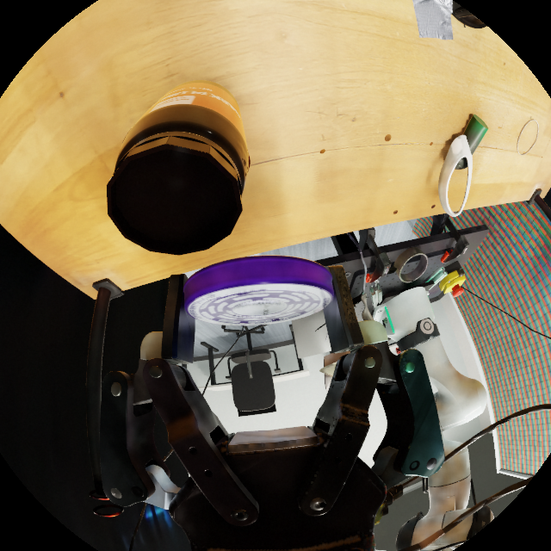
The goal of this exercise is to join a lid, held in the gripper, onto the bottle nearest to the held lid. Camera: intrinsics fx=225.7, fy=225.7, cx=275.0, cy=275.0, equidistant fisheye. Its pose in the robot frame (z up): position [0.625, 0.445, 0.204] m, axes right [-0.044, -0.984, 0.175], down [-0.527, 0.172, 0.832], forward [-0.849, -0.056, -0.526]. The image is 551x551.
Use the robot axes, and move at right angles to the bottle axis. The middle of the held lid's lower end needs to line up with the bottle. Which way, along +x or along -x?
+x
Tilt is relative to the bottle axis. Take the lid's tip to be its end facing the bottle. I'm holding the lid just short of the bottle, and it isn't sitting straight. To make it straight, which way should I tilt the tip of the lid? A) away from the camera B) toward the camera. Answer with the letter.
A
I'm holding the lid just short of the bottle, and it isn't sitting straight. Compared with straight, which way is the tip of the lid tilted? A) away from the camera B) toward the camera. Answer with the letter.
B
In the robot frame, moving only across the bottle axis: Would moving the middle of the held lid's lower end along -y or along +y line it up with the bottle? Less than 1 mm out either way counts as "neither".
+y
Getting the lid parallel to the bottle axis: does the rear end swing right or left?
Right
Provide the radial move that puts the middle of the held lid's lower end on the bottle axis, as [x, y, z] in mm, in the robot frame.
[34.4, 29.6, 0.0]
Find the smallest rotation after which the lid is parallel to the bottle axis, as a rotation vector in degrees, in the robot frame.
[4, 8, 0]
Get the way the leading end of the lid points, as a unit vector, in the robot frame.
[0.15, -0.08, -0.99]
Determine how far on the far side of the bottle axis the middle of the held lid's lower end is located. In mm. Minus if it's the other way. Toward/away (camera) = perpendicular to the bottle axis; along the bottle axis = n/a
+26
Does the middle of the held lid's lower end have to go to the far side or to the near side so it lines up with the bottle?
Near side
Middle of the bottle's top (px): [171, 210]
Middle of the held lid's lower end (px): [258, 290]
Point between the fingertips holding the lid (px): [257, 267]
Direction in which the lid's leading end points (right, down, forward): [-0.10, -0.91, 0.40]
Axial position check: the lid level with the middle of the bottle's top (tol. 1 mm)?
No
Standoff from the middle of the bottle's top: 25 mm
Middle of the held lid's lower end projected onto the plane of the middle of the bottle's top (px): [251, 248]
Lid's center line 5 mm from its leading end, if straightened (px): [260, 300]
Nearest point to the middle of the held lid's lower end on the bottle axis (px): [163, 257]
